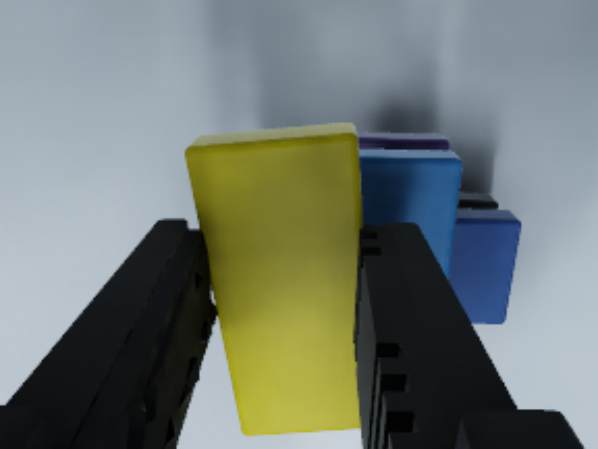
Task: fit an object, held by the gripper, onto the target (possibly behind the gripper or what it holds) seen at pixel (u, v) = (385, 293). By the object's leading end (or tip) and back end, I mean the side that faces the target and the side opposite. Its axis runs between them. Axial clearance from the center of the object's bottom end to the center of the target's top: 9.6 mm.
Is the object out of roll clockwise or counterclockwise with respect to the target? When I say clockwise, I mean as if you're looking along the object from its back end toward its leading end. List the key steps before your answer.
Across its leading end, its midline runs from (224, 288) to (364, 277)
Matched to the target, that would run from (223, 282) to (364, 284)
So it's rolled about 6° counterclockwise
=> counterclockwise
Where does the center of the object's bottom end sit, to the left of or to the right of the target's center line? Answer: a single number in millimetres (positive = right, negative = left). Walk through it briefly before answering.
Leading end at (294, 283), target at (385, 293)
Gap along the axis ≈ 9.6 mm
Pushed straight on, it lands at (298, 256)
Its miss has a component of 86.6 px left
Scale that way ≈ 6.39 px/mm
Offset = 86.6 / 6.39 = 13.6 mm
=> -13.6
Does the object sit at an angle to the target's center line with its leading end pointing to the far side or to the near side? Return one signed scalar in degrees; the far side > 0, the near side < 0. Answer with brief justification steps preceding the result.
If it were straight, the object would be seen about 26° from end-on
It's seen about 29° from end-on
Its back end leans 29 - 26 = 3° to the far side, so its leading end points to the near side
=> -3
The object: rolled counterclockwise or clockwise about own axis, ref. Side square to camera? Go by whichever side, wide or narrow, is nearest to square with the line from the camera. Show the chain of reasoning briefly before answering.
Across its leading end, its midline runs from (224, 288) to (364, 277)
Square to the camera, that would run from (223, 276) to (364, 290)
So it's rolled about 12° counterclockwise
=> counterclockwise
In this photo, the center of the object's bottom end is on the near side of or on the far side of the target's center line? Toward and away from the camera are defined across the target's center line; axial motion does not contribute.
near side
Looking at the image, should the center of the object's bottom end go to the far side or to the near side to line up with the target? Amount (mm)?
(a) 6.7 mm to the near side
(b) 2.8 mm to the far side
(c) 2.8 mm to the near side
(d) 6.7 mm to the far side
d
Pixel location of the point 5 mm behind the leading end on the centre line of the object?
(292, 301)
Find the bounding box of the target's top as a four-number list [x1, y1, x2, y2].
[320, 155, 466, 405]
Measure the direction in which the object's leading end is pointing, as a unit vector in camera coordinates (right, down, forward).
[0.00, -0.46, 0.89]
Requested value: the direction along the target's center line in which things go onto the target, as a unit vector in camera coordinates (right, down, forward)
[0.02, -0.41, 0.91]
